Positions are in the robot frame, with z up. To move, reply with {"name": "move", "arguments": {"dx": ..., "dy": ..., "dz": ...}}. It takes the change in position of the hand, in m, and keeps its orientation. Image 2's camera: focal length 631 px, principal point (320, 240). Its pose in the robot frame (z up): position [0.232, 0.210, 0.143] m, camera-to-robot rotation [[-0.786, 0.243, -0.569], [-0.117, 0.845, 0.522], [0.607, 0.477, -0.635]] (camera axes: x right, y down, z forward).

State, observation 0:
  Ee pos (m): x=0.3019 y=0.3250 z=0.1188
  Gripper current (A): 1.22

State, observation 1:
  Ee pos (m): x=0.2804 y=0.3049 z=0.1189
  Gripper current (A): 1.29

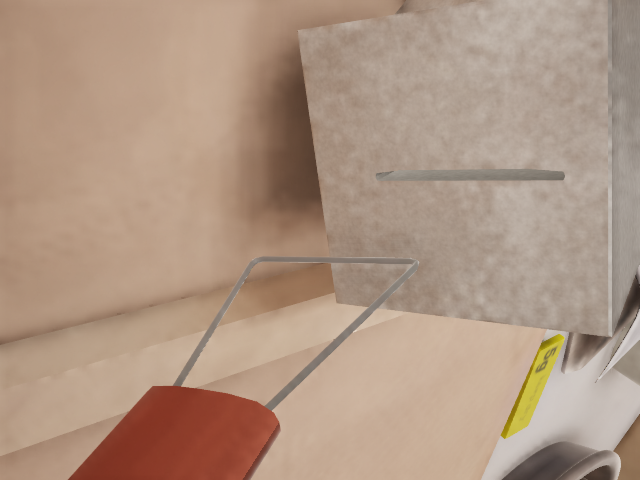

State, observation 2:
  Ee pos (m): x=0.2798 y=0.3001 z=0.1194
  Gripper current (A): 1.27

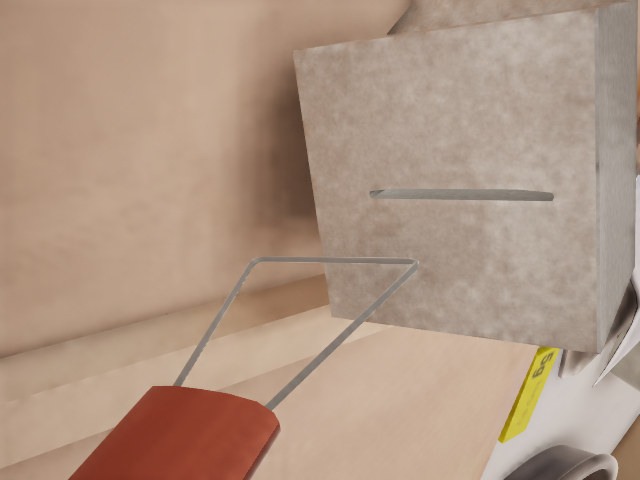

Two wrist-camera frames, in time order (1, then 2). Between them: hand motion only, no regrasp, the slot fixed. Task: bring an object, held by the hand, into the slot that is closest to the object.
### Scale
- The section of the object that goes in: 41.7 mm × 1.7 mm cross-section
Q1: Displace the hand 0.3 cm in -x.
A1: {"name": "move", "arguments": {"dx": -0.0030, "dy": 0.0000, "dz": 0.0000}}
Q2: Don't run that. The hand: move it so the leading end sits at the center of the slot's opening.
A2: {"name": "move", "arguments": {"dx": -0.0239, "dy": -0.0153, "dz": 0.0099}}
